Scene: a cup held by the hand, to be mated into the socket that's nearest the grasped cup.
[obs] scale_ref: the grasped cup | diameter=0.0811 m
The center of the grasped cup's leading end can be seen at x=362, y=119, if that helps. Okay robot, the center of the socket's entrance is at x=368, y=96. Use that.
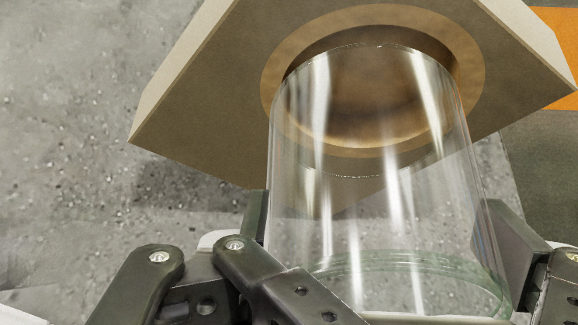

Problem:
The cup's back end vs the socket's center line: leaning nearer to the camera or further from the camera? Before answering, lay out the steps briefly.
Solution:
If it were straight, the cup would be seen about 51° from end-on
It's seen about 45° from end-on
Its back end leans 51 - 45 = 6° nearer to the camera, so its leading end points further from the camera
Final answer: Nearer

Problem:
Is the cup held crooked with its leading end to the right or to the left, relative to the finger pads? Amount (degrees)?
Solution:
Right, 1°

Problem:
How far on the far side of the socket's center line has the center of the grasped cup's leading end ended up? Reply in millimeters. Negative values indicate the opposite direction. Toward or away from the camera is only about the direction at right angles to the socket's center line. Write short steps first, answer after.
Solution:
Leading end at x=362, y=119, socket at x=368, y=96
Gap along the axis ≈ 18.1 mm
Pushed straight in, it lands at x=360, y=89
Its miss has a component of 8.1 px nearer to the camera
Scale that way ≈ 1.47 px/mm
Offset = 8.1 / 1.47 = 5.5 mm
Final answer: -5.5

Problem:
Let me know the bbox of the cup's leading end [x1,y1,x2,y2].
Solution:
[270, 40, 459, 176]

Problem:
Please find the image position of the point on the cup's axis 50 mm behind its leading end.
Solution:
x=371, y=214

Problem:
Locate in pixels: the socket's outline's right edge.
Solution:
x=461, y=87

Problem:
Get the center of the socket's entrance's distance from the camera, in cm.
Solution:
21.3 cm
